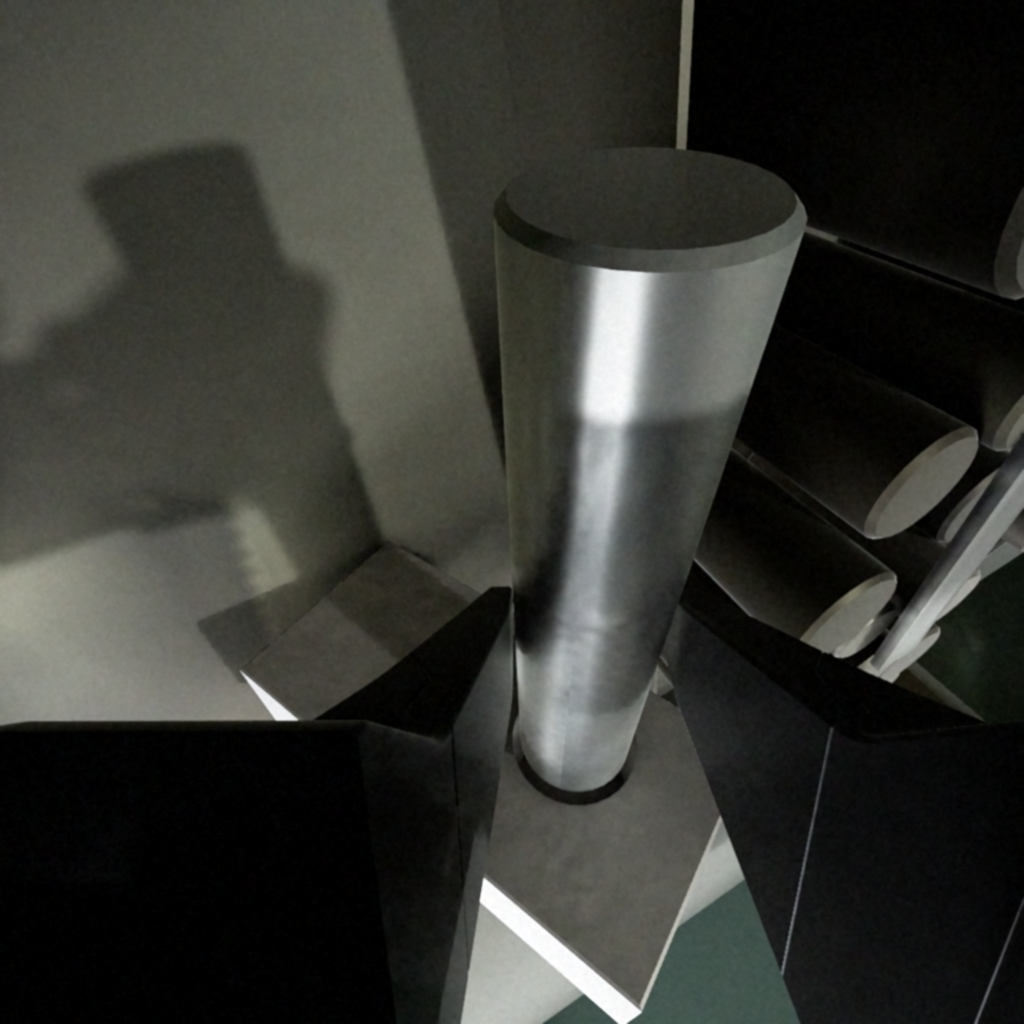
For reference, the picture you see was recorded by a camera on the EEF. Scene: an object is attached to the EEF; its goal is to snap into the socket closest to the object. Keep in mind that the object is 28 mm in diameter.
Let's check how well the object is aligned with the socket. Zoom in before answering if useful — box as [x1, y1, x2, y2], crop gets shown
[330, 380, 820, 870]
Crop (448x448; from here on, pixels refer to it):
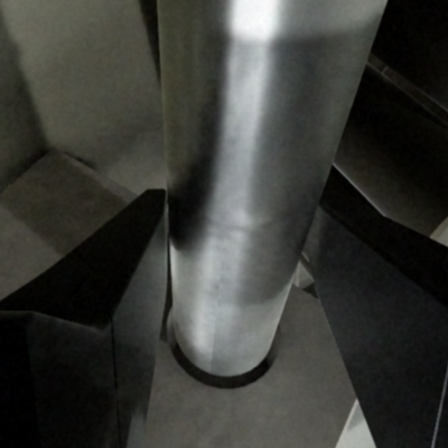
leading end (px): [223, 325]
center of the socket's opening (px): [223, 328]
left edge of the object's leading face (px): [174, 317]
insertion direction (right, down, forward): [0.04, 0.71, 0.70]
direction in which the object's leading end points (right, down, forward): [0.03, 0.67, 0.74]
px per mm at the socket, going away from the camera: 3.4
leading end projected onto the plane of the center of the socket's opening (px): [223, 327]
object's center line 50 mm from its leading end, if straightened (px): [232, 225]
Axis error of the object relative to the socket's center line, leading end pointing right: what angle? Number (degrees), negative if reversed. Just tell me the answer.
-0.8
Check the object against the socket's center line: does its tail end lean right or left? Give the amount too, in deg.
right, 0.8°
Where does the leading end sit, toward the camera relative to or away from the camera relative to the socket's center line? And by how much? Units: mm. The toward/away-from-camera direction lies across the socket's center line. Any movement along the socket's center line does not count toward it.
away, 0.3 mm
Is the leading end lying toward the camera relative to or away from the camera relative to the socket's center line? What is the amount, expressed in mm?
away, 0.3 mm
